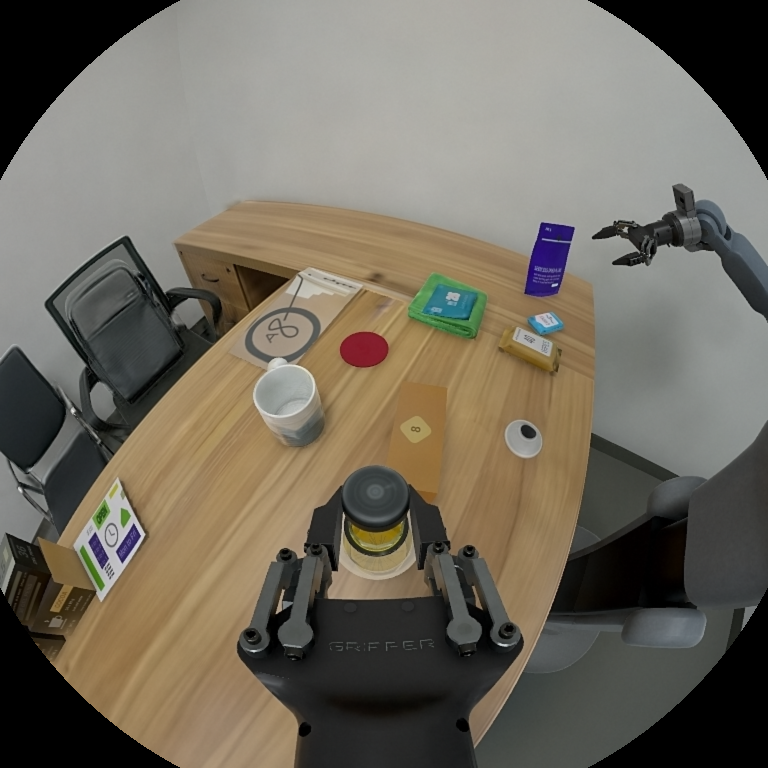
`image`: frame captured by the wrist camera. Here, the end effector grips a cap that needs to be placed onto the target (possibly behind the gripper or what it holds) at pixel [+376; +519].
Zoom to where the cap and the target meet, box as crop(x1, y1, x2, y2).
crop(300, 410, 470, 580)
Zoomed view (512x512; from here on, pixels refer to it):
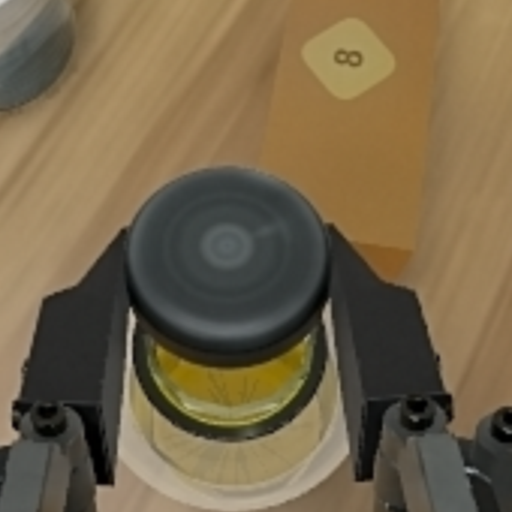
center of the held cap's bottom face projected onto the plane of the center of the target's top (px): (228, 282)
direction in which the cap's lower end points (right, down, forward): [-0.01, 0.75, 0.66]

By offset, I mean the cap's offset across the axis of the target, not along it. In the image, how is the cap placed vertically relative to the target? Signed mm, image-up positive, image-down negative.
+10.2 mm

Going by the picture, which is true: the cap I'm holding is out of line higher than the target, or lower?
higher
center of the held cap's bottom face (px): (228, 276)
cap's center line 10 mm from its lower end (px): (227, 254)
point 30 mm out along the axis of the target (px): (228, 296)

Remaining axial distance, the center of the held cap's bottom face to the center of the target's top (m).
Hard to tell from nearly end-on: about 0.0000 to 0.0140 m. A side view would help.
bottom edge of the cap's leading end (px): (226, 370)

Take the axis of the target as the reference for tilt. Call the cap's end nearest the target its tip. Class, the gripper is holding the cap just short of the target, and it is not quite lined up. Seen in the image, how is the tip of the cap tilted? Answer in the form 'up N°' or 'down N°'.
down 11°

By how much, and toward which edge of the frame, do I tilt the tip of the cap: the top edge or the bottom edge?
11° toward the top edge
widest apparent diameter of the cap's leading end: 205 px
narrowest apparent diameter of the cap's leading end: 179 px
